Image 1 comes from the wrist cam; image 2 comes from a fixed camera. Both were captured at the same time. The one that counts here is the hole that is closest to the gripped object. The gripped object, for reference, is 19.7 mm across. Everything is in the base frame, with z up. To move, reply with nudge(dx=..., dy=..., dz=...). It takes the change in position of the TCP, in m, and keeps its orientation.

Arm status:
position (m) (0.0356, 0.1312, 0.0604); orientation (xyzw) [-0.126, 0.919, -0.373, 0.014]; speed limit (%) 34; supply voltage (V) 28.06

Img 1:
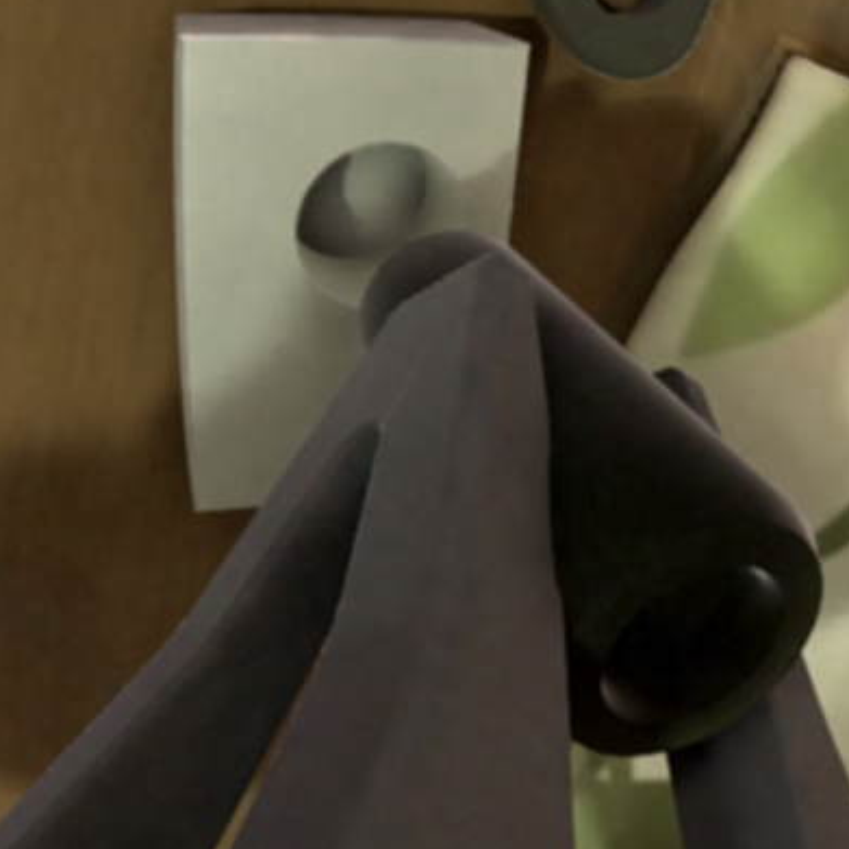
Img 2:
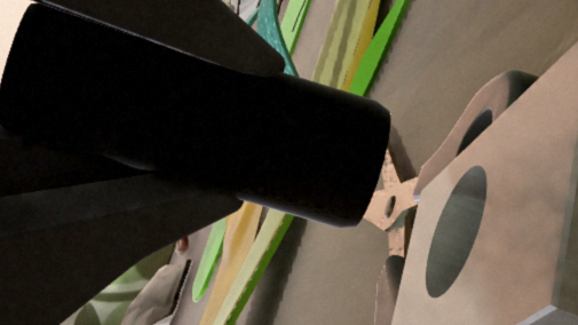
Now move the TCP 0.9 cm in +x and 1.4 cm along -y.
nudge(dx=0.0090, dy=-0.0140, dz=0.0000)
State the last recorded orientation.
[-0.126, 0.919, -0.373, 0.014]
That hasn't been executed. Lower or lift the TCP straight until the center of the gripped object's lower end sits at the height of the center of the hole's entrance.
nudge(dx=0.0000, dy=0.0000, dz=-0.0163)
